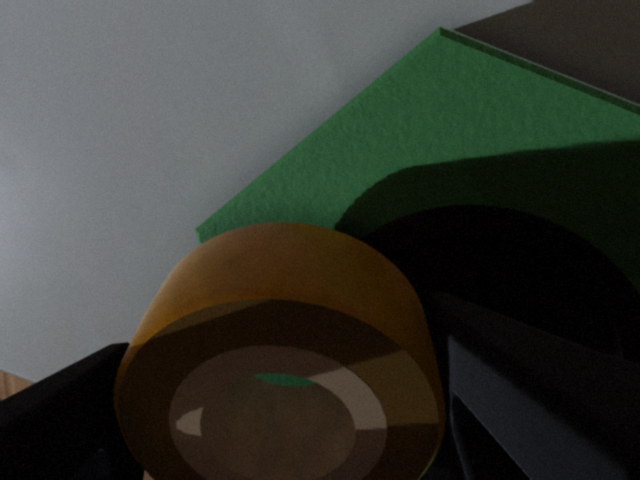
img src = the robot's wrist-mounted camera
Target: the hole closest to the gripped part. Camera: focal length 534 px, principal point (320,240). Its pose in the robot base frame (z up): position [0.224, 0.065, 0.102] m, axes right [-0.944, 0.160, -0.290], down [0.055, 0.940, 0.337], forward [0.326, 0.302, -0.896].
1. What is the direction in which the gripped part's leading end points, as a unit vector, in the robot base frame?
[0.23, -0.18, -0.96]
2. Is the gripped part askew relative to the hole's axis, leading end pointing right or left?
Left
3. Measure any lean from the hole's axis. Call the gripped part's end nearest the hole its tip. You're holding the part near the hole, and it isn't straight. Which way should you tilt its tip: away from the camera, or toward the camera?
away
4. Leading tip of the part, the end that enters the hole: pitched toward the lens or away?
Toward the lens
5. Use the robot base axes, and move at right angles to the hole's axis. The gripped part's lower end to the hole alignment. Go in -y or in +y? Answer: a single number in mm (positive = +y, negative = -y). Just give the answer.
+9.3
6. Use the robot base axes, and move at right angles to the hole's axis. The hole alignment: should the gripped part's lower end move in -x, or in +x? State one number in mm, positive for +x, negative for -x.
-26.3
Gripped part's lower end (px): (290,339)
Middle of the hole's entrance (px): (468,363)
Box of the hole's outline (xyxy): [335, 233, 623, 475]
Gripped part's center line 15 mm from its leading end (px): (280,411)
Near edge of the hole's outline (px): (522,242)
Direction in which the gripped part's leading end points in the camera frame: [0.04, -0.48, 0.88]
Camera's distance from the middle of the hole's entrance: 9.2 cm
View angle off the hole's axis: 32°
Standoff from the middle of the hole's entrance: 8.7 mm
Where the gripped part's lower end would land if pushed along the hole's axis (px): (307,314)
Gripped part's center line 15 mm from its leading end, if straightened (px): (252,396)
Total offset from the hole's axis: 27.9 mm
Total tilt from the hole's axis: 17°
